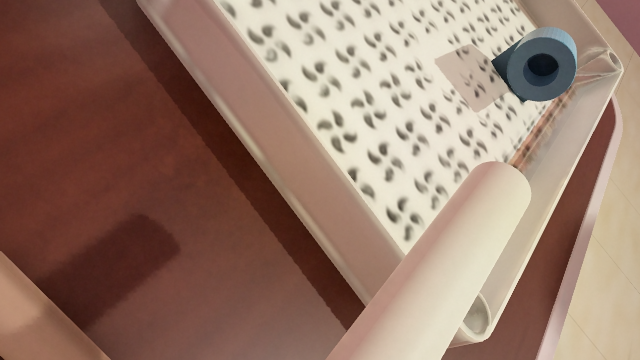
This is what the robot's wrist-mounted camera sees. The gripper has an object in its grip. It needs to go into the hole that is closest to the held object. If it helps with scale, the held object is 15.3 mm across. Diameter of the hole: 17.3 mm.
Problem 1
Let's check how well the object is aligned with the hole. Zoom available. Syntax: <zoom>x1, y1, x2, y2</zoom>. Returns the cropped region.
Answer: <zoom>290, 0, 640, 350</zoom>
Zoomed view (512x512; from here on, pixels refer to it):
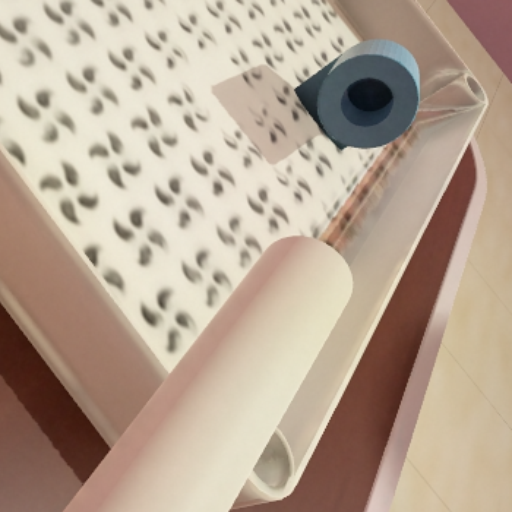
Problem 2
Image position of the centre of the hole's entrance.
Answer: (366, 102)
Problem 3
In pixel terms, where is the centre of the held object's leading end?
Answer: (304, 277)
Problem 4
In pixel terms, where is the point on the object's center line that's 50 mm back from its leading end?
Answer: (167, 482)
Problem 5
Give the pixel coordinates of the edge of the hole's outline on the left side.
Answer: (341, 100)
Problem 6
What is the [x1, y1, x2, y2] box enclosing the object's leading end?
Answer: [259, 235, 352, 316]
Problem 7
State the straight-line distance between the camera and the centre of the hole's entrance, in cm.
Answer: 30.5 cm
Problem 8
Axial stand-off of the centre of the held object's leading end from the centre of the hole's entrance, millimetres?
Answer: Can't tell exactly from nearly end-on: probably 169 to 200 mm. A look from the side would help.
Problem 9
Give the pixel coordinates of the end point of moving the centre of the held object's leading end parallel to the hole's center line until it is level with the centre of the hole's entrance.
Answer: (366, 94)
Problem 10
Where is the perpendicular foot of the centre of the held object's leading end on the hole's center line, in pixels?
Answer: (304, 294)
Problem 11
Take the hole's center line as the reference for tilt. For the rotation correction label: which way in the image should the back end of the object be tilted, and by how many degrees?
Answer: Right, 10°
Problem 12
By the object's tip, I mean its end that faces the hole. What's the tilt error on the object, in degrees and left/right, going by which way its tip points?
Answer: 10° right
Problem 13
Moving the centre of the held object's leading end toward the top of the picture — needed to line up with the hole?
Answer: No
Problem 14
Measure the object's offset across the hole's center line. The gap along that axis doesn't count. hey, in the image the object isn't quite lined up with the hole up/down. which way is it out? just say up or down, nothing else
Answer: up
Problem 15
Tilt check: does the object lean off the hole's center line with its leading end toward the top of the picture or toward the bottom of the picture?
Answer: Up
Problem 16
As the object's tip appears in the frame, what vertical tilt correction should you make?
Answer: Tip tilted down
